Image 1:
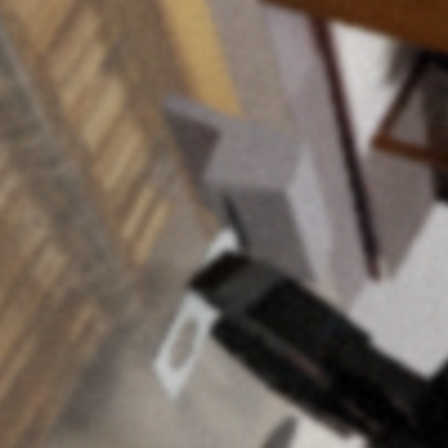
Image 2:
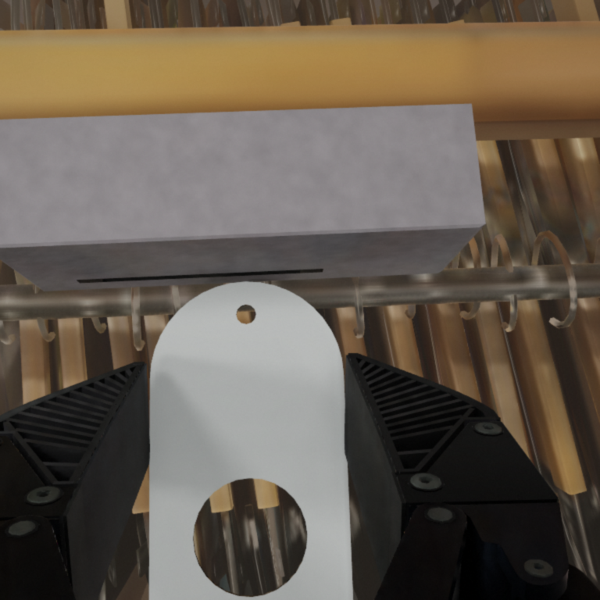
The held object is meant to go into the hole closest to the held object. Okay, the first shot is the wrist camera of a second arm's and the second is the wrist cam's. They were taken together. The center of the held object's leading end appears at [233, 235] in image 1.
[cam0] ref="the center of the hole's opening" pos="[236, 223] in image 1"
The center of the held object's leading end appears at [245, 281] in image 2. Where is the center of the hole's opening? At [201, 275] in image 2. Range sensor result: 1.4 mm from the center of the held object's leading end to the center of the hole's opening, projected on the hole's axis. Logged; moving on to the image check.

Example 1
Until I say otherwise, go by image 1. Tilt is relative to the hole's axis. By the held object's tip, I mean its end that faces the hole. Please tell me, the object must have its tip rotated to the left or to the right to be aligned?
To the left.

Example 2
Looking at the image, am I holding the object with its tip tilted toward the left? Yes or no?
No

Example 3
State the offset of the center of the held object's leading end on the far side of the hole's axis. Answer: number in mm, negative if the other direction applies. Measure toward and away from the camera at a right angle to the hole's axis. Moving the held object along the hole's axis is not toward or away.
11.6

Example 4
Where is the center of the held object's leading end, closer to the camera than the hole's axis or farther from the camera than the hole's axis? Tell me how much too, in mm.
farther, 11.6 mm
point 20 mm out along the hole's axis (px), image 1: [223, 257]
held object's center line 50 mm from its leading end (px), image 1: [194, 318]
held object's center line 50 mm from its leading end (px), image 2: [249, 475]
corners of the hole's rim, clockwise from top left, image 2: [99, 279], [300, 270], [300, 272], [102, 281]
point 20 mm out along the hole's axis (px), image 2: [203, 352]
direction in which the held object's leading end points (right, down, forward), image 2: [-0.03, -0.99, 0.17]
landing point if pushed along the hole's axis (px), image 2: [245, 276]
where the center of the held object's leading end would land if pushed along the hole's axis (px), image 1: [234, 232]

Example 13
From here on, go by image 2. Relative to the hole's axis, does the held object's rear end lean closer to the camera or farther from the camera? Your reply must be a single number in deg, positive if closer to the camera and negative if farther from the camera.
-3

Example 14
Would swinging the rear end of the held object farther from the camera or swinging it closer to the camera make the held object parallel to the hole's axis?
closer
